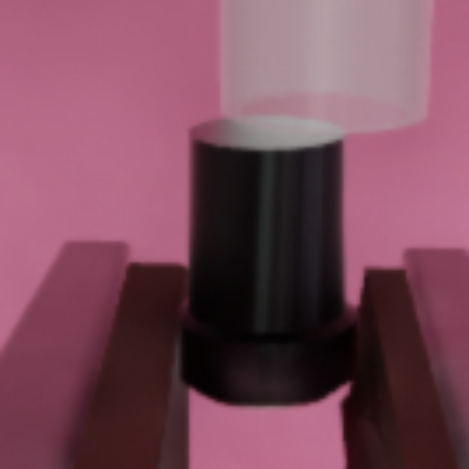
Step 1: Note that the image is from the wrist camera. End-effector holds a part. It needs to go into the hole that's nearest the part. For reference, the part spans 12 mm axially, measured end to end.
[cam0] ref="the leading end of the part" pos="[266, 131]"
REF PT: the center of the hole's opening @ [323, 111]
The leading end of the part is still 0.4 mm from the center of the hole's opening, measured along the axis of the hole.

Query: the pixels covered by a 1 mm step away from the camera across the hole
4.4
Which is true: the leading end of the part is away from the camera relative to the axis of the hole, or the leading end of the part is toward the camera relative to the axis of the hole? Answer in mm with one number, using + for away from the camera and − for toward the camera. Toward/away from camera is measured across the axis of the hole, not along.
-3
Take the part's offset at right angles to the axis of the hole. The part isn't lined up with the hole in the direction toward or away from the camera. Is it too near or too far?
Too near
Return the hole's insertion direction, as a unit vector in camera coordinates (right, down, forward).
[0.01, -0.93, -0.38]
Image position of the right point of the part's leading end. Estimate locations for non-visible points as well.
[346, 132]
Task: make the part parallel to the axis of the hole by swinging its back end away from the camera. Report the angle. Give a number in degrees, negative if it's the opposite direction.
0
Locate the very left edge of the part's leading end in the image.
[186, 131]
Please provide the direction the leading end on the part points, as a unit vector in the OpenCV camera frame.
[0.01, -0.93, -0.37]
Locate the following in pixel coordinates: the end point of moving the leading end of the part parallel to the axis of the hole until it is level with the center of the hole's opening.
[266, 123]
